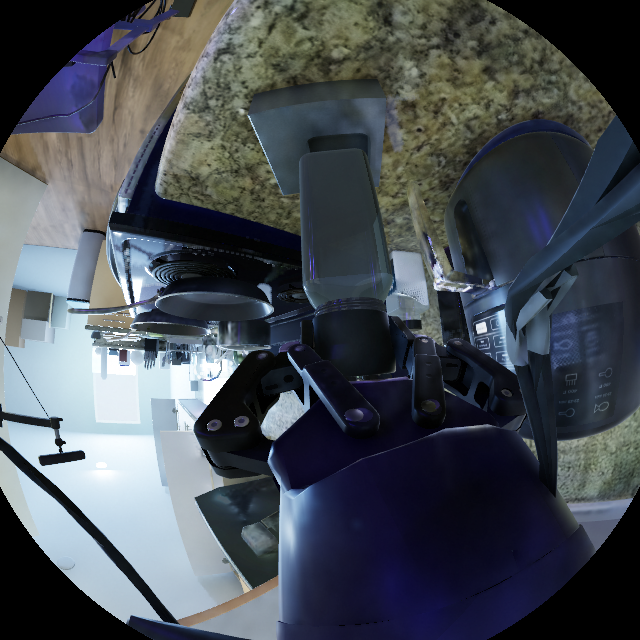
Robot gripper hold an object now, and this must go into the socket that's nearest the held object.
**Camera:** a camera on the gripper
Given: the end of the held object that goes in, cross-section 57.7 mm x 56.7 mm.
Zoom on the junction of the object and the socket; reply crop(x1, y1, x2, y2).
crop(180, 60, 510, 390)
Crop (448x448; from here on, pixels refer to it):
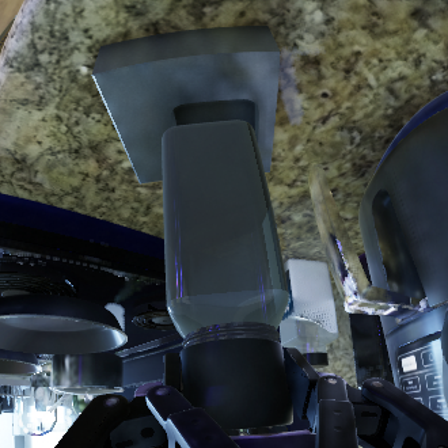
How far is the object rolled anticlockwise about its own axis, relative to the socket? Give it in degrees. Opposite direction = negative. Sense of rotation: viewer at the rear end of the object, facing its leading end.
-1.2
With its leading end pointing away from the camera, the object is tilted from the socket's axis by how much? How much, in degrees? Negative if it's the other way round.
1.6
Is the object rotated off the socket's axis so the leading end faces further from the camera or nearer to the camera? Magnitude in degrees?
1.6° further
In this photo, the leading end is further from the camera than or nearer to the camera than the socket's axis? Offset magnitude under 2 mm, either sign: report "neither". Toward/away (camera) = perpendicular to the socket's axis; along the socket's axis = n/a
Nearer
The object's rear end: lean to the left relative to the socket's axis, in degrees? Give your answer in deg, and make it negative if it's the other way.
-1.9
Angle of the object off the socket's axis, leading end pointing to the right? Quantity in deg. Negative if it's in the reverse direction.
-1.9
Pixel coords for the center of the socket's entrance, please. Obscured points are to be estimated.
[217, 131]
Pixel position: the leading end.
[210, 150]
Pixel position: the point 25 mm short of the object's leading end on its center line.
[213, 177]
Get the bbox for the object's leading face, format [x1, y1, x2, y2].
[162, 117, 251, 180]
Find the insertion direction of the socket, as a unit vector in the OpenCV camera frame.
[-0.03, -0.98, 0.18]
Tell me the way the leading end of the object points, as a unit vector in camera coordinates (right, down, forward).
[-0.06, -0.98, 0.21]
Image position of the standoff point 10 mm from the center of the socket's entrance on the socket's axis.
[218, 140]
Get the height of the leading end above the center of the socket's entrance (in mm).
23.7
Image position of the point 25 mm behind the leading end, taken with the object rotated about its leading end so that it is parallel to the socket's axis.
[212, 178]
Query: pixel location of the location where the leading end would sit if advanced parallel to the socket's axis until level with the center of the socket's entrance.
[207, 128]
